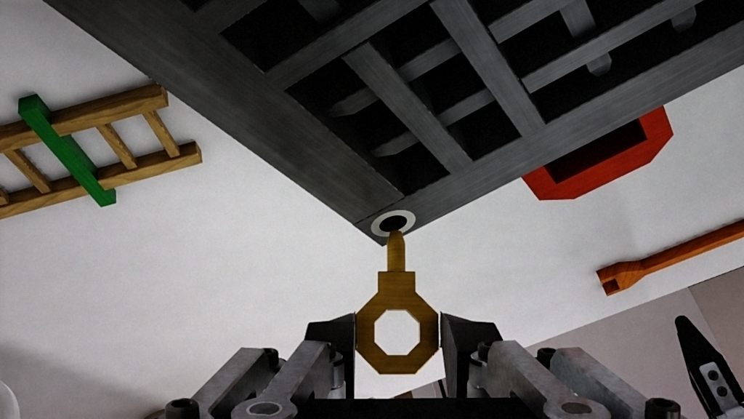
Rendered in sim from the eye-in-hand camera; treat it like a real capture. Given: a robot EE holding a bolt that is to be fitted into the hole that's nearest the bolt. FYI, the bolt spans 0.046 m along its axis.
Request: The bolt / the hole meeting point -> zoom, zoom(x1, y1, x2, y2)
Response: zoom(310, 180, 450, 320)
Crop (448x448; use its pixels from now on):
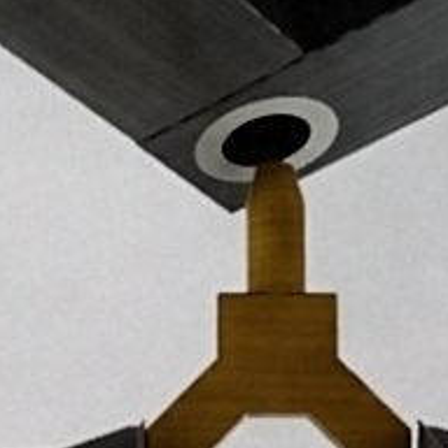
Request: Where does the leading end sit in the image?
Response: (275, 163)
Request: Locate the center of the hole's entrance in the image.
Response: (266, 140)
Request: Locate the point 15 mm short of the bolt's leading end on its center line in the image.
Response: (276, 310)
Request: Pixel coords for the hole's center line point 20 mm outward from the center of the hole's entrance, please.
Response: (315, 307)
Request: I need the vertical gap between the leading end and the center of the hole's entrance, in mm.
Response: 3
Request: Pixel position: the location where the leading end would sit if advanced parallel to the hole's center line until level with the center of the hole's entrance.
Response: (268, 139)
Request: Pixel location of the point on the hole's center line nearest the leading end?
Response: (273, 164)
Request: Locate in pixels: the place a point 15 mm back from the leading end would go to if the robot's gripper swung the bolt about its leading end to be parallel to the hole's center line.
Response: (311, 289)
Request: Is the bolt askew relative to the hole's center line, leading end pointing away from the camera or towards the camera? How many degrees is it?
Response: 19 degrees towards
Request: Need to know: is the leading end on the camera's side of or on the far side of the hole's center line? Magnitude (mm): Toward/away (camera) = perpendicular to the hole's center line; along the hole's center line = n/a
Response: 0 mm
